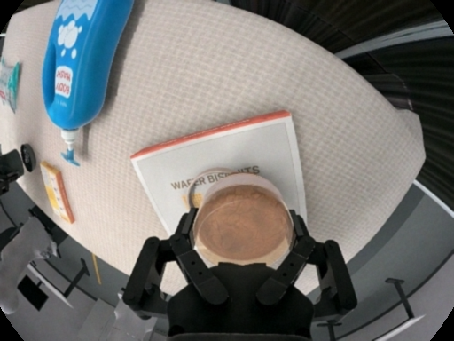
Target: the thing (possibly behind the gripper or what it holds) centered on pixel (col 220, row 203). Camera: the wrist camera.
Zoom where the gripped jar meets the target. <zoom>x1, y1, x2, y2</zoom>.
<zoom>160, 90, 370, 300</zoom>
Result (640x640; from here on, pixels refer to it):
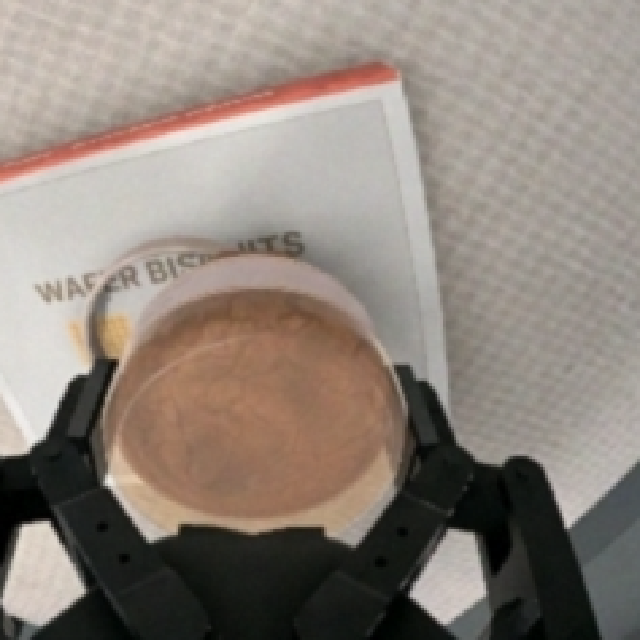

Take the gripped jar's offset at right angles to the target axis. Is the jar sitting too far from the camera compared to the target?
No

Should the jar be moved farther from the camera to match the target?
Yes

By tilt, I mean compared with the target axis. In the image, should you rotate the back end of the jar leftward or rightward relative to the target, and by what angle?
Leftward, 2.1°

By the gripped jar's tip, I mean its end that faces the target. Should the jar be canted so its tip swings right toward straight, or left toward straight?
Right

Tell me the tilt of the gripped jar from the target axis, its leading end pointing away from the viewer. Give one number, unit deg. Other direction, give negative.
6.7

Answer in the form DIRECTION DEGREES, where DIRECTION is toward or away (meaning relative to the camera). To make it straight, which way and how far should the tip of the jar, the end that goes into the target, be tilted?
toward 6.7

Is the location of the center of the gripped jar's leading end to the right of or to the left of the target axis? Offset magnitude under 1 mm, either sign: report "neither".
right

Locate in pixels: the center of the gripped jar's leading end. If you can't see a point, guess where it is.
(252, 348)

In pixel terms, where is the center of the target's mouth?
(185, 345)

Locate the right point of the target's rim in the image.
(285, 362)

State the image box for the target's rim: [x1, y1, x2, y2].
[87, 254, 286, 420]

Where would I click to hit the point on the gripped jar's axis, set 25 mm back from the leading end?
(253, 385)

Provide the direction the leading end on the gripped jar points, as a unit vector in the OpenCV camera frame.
[0.07, -0.31, 0.95]

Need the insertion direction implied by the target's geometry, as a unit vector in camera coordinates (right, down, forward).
[0.12, -0.41, 0.91]

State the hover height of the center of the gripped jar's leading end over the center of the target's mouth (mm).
9

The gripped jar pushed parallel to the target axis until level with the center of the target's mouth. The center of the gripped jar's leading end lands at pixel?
(253, 335)

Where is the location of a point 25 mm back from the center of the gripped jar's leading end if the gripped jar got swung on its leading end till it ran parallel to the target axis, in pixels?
(248, 392)
